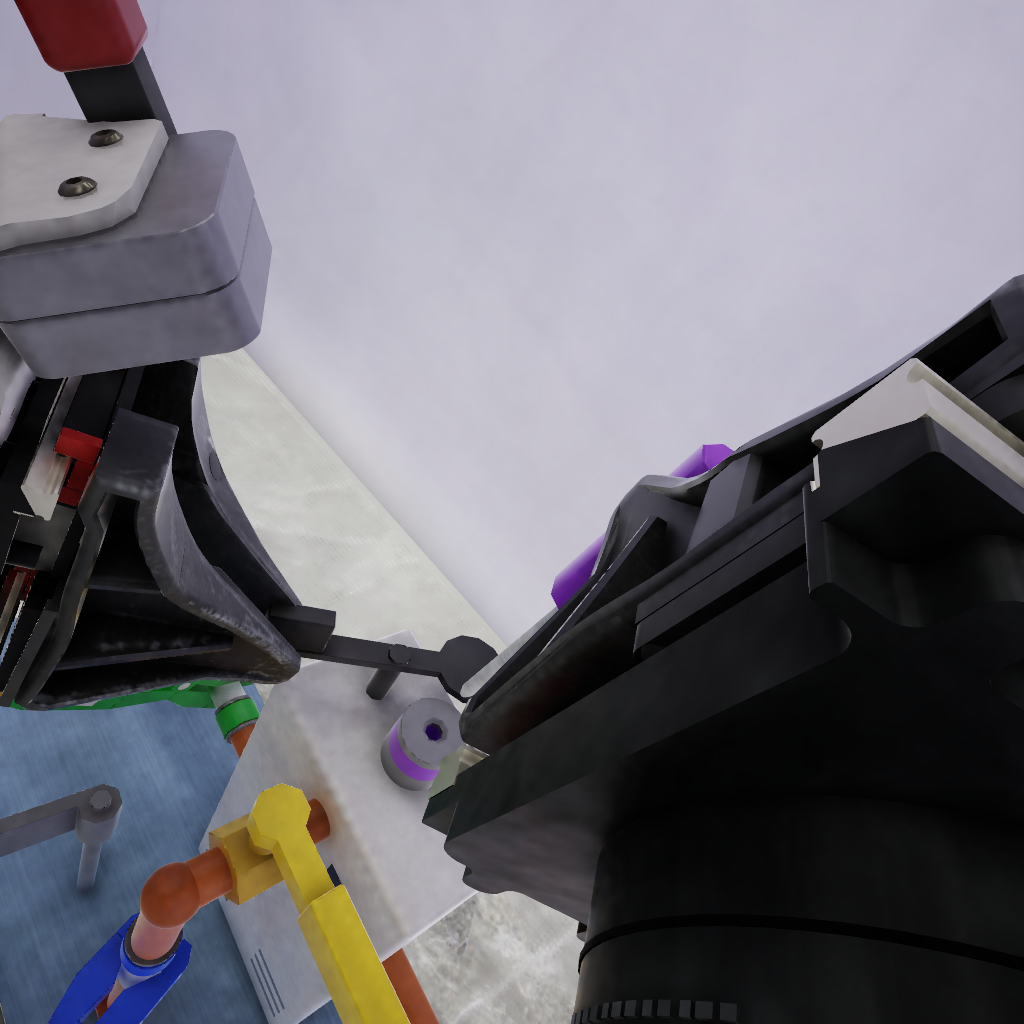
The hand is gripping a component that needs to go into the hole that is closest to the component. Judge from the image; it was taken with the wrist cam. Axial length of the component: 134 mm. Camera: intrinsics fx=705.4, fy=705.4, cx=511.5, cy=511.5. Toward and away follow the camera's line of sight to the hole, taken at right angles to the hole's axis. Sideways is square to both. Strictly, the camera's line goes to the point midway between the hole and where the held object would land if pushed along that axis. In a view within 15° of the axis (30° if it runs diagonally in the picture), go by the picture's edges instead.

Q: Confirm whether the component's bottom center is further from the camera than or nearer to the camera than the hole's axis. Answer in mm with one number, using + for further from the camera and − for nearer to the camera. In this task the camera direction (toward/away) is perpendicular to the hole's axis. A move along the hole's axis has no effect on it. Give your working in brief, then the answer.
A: Bottom at [463, 693], hole at [435, 730]
Gap along the axis ≈ 31.1 mm
Pushed straight in, it lands at [431, 732]
Its miss has a component of 4.7 px nearer to the camera
Scale that way ≈ 2.28 px/mm
Offset = 4.7 / 2.28 = 2.1 mm
So: -2.1

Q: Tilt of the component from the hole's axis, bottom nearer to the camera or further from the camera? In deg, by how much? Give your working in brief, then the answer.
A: If it were straight, the component would be seen about 37° from end-on
It's seen about 36° from end-on
Its upper end leans 37 - 36 = 1° nearer to the camera, so its bottom points further from the camera
So: 1° further

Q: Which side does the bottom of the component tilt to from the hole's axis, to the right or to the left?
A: left
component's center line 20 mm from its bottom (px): [490, 671]
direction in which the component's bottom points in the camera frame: [-0.51, 0.55, 0.66]
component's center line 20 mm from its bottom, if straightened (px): [486, 665]
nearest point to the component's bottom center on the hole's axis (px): [467, 691]
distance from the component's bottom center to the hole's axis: 2.2 mm
